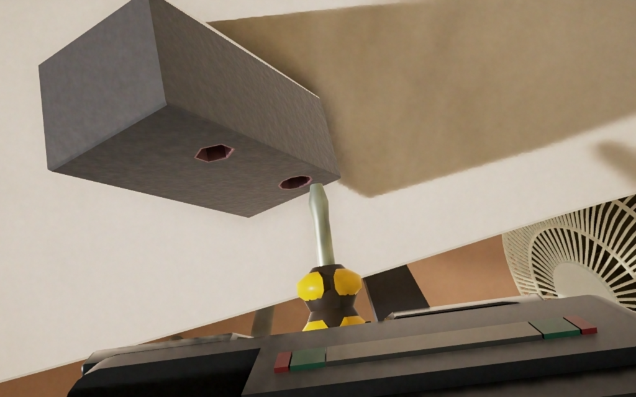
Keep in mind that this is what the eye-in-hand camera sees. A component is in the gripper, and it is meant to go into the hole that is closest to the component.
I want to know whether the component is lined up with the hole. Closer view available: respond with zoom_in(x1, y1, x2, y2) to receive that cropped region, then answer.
zoom_in(200, 90, 410, 300)
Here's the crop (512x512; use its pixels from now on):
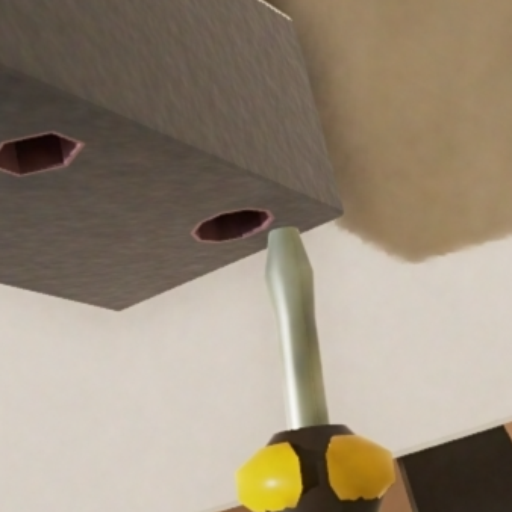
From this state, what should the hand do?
Swing the component's tail end 6 degrees to the right and 6 degrees toward the viewer, pivoting on its leading end. Move the component 5 mm to the left and 5 mm away from the viewer. Then guide it straight in.
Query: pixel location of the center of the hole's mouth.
(232,225)
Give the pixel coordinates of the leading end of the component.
(283,230)
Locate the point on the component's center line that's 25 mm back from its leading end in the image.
(313,456)
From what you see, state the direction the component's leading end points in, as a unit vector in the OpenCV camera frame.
[-0.13, -0.97, 0.22]
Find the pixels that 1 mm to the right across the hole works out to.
8.8
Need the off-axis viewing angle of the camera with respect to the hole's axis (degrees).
69 degrees
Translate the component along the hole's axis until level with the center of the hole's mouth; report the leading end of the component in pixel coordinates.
(275,199)
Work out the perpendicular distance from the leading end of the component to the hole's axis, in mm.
7 mm
